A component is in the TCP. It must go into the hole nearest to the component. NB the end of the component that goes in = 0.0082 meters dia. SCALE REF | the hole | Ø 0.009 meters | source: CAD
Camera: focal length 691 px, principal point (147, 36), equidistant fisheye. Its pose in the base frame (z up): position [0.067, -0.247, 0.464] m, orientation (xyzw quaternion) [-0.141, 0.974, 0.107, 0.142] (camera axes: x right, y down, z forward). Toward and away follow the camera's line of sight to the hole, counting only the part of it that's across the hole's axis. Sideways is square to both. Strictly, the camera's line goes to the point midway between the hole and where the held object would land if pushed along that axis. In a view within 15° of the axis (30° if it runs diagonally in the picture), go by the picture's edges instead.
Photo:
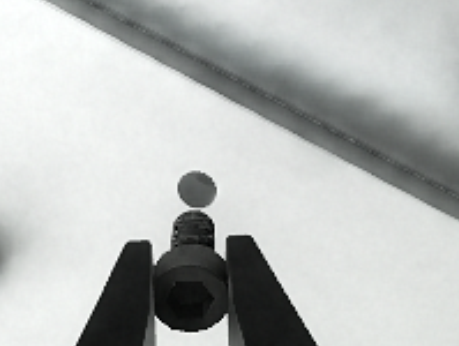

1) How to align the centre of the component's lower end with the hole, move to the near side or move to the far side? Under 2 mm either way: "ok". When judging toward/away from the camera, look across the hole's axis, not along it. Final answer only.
Far side
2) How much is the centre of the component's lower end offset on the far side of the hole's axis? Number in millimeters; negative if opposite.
-3.5
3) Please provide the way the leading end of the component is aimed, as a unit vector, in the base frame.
[0.21, 0.09, -0.97]
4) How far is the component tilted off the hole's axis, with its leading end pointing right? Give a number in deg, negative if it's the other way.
-11
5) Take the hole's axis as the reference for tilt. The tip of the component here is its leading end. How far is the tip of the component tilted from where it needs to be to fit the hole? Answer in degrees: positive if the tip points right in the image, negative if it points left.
-11°
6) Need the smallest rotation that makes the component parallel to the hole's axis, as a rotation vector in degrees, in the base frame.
[-5, 12, 0]
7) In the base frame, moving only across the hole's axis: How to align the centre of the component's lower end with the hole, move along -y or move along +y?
+y
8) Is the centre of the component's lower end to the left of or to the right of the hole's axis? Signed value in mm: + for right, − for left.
+3.6
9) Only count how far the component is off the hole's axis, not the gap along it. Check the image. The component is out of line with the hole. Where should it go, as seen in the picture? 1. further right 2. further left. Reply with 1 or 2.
2
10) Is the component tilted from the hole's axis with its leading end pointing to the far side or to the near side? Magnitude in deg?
Far side, 8 deg
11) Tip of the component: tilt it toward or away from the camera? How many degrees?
Toward, 8°
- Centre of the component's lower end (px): (193, 228)
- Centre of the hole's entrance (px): (197, 190)
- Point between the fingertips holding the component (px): (182, 255)
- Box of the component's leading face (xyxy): [172, 208, 214, 246]
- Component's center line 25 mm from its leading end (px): (190, 290)
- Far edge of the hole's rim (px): (187, 205)
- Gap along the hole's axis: 22.4 mm
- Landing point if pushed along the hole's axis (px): (218, 186)
